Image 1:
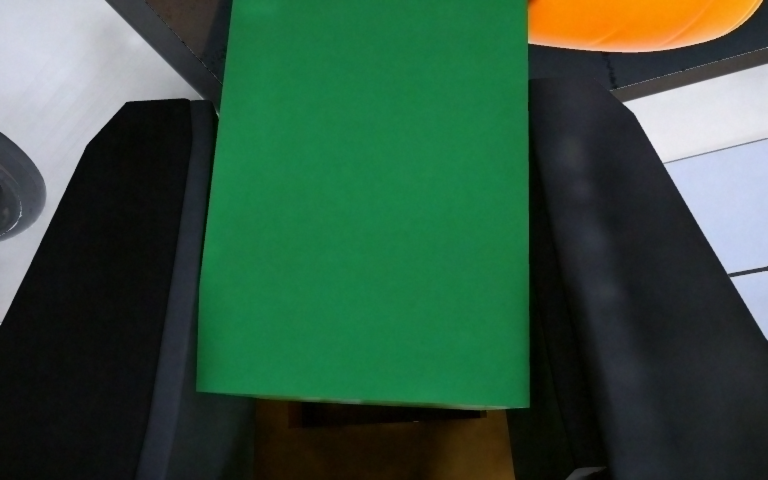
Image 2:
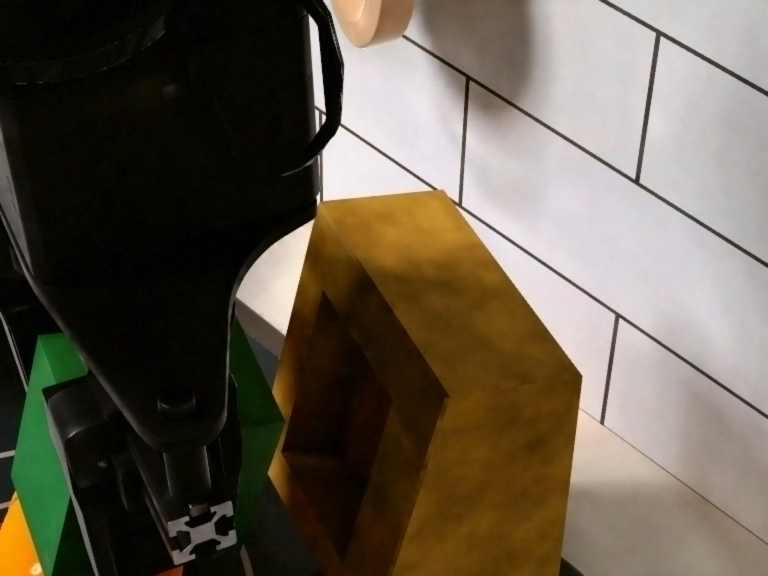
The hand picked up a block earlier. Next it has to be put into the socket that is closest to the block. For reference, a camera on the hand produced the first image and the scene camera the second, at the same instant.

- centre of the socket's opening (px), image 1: (380, 287)
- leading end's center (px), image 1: (385, 260)
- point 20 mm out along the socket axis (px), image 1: (371, 259)
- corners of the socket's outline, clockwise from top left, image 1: (284, 170), (463, 157), (487, 417), (288, 428)
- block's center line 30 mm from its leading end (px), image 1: (373, 188)
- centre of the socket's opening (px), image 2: (333, 428)
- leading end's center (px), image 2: (237, 436)
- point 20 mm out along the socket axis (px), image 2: (234, 444)
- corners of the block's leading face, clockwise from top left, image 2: (235, 313), (285, 421), (239, 555), (194, 448)
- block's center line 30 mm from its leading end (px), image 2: (79, 458)
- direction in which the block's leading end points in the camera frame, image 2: [0.89, -0.09, 0.45]
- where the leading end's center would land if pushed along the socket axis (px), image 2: (329, 421)
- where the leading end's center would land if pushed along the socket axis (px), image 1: (391, 286)
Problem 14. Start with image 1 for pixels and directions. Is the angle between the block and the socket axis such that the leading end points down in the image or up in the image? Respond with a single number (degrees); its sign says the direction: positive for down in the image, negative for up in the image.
0
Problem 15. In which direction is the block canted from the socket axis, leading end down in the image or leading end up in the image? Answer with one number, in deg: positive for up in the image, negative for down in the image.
0
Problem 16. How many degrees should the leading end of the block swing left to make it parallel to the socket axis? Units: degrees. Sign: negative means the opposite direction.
-1
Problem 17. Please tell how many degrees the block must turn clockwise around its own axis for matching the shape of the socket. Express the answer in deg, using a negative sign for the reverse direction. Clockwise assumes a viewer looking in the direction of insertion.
-6
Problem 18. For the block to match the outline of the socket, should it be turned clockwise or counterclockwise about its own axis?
counterclockwise
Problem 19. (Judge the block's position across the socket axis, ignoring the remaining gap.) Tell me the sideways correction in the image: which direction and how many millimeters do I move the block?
Left, 2 mm
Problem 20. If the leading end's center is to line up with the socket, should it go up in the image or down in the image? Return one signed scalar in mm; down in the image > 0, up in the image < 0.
0
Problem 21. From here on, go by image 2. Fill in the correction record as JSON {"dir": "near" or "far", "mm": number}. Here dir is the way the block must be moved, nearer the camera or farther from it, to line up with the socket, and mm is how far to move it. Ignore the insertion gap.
{"dir": "near", "mm": 1}
